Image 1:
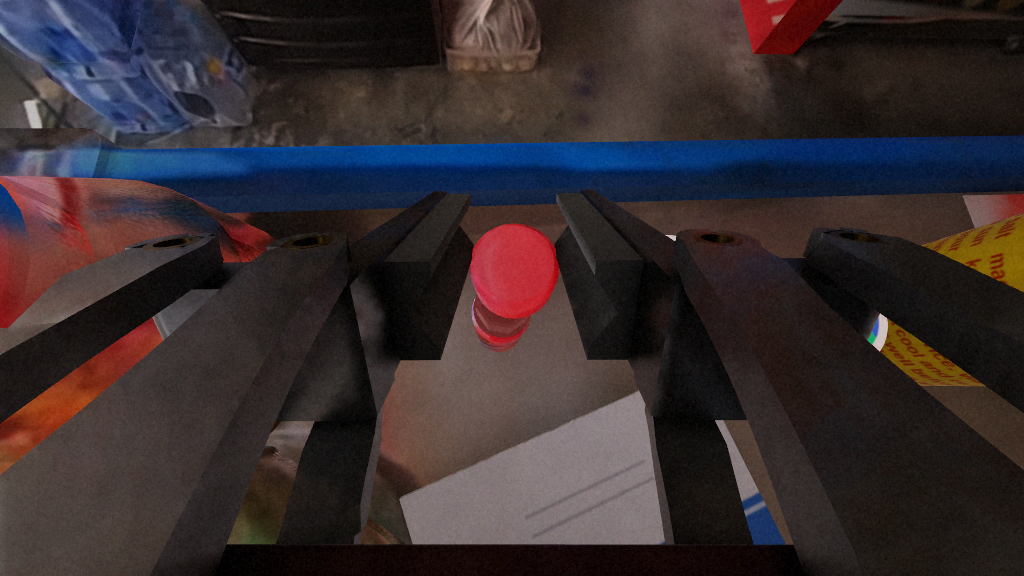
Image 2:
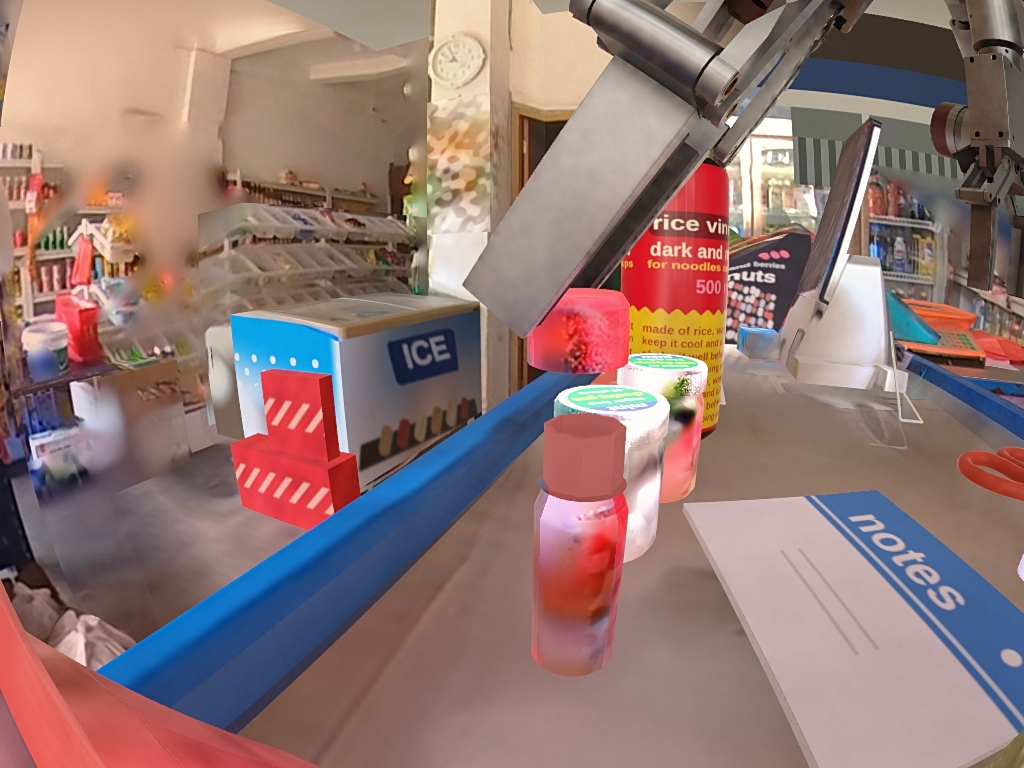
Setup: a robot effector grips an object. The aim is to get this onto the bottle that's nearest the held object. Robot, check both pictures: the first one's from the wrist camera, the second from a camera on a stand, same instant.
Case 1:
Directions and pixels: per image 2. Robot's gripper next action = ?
Tilt the object's upper end 4° further from the camera, pivoting on its bottom. Move the object 2.6 mm to the right and 4.0 mm nearer to the camera. Then push it straight on.
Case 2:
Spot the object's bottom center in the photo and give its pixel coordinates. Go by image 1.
(514,279)
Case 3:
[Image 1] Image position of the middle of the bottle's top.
(503,299)
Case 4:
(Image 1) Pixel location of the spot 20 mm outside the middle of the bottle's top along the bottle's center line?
(506,287)
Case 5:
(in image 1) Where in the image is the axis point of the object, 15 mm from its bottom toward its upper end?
(514,266)
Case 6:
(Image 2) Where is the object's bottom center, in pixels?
(577,360)
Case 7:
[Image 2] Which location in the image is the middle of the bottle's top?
(585,425)
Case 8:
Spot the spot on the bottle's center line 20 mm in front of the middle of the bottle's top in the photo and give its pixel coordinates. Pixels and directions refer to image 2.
(587,356)
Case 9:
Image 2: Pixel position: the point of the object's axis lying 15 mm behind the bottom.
(577,308)
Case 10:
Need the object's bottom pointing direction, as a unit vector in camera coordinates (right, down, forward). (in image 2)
[0.03, 0.95, 0.30]
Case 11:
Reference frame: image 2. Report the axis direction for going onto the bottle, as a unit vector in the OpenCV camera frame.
[0.01, 0.97, 0.24]
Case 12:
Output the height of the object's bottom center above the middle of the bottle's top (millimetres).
17.8 mm
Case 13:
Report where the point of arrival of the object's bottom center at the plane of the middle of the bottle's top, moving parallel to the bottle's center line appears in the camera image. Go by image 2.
(576,420)
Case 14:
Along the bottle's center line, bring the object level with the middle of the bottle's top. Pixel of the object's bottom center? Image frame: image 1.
(511,291)
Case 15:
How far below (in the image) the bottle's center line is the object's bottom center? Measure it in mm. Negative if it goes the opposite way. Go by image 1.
-3.7
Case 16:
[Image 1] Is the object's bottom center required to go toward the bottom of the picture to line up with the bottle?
Yes
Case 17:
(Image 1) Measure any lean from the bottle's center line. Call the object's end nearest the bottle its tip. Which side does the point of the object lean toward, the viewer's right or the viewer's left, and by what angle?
The viewer's right, 4°
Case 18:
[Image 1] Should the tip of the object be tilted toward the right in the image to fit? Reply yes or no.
no
